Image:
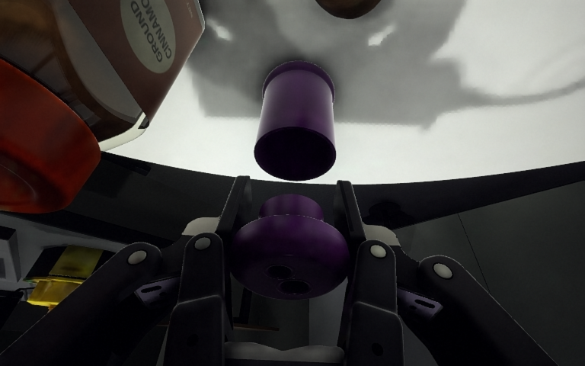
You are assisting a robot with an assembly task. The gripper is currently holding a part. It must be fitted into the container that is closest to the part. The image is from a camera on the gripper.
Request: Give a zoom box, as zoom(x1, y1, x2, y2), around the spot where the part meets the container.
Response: zoom(160, 60, 400, 300)
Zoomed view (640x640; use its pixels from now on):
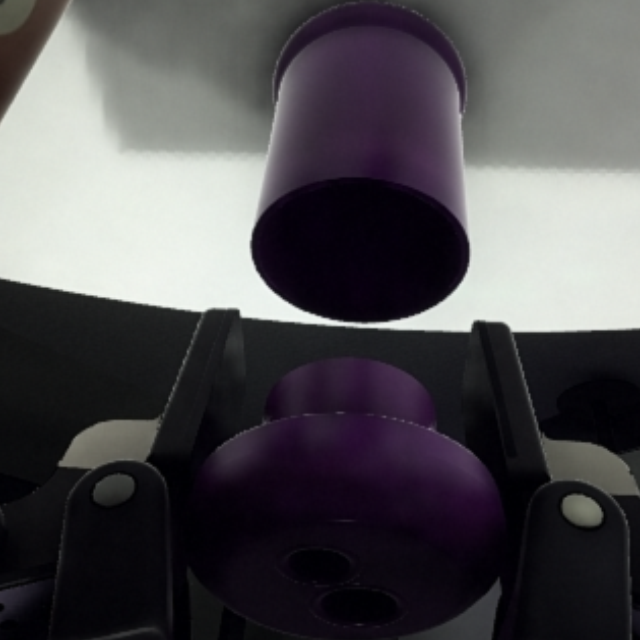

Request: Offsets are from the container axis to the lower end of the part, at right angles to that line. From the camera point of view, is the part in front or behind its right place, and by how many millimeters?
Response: Behind, 3.5 mm

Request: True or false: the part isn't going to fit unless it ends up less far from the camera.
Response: True

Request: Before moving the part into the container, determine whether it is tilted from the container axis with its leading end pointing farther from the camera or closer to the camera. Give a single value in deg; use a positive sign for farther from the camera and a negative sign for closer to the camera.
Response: 13

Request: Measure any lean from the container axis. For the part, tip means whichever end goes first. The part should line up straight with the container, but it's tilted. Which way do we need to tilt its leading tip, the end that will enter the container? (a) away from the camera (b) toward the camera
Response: b

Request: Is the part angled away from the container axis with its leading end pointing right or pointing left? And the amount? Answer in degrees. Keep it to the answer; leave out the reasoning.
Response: left, 1 degree

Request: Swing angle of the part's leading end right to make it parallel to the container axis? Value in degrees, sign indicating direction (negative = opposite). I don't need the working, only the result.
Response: 1

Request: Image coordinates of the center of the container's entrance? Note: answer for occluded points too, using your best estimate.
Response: (359, 261)

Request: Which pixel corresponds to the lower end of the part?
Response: (349, 417)

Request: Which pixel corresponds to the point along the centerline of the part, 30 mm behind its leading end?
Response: (342, 590)

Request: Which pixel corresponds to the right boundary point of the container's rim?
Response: (461, 267)

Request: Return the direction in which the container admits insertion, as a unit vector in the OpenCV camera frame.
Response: [0.05, -0.82, 0.57]

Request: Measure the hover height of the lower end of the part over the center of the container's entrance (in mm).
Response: 32.0 mm

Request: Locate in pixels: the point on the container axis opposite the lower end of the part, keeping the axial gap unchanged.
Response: (351, 408)

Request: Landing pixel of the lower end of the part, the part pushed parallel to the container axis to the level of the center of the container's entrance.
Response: (358, 272)

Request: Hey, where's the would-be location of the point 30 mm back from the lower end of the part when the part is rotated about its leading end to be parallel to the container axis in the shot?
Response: (338, 606)
